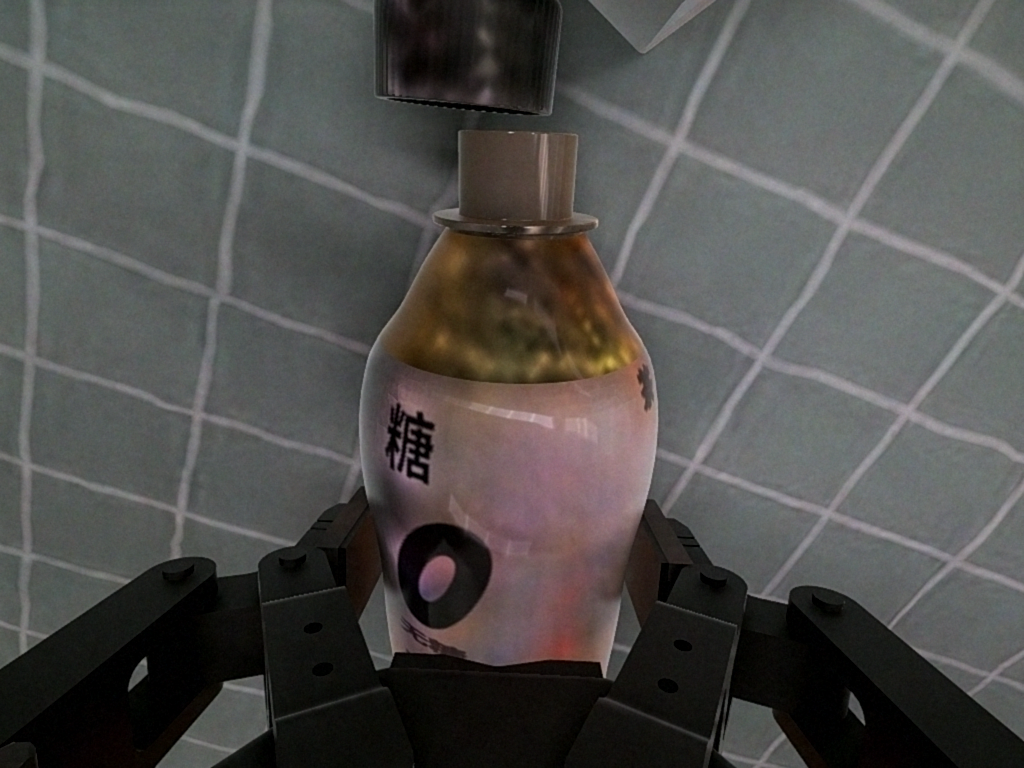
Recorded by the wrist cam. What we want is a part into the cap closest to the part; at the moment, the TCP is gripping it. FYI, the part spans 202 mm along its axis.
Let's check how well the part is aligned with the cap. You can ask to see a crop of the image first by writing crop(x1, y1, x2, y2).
crop(240, 30, 780, 570)
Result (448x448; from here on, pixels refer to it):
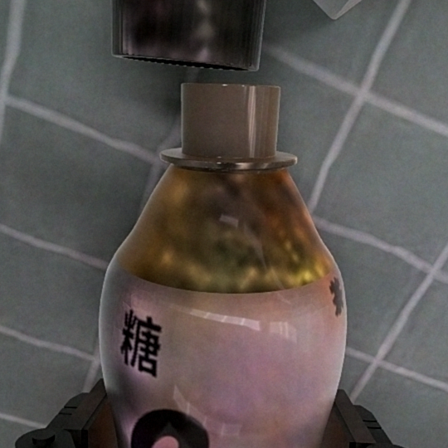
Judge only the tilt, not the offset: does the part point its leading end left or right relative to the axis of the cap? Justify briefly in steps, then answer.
Leading end at (231, 85)
50 mm back along its center line: (225, 292)
If it were straight, that would be at (214, 289)
The difference has a component of 10.8 px right
At about 3.75 px/mm, that's 10.8 / 3.75 = 2.9 mm
Its tail end leans asin(2.9 / 50) = 3° that way, so its leading end points left
So: Left
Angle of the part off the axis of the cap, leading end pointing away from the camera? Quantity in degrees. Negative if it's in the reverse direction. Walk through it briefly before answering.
Leading end at (231, 85)
50 mm back along its center line: (225, 292)
If it were straight, that would be at (214, 289)
The difference has a component of 2.2 px toward the camera
At about 1.56 px/mm, that's 2.2 / 1.56 = 1.4 mm
Its tail end leans asin(1.4 / 50) = 2° that way, so its leading end points away from the camera
So: 2
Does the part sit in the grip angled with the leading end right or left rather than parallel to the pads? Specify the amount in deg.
1° left
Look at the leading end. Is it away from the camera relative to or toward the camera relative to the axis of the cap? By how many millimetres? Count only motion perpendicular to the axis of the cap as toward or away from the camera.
Unclear from this view: probably between 5.0 mm toward and 10.0 mm away. I'd look again from closer, or from another side.
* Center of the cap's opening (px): (186, 63)
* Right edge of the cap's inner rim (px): (249, 69)
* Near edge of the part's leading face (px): (233, 83)
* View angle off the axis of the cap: 88°
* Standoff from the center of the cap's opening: 3.4 mm
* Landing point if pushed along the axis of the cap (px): (232, 67)
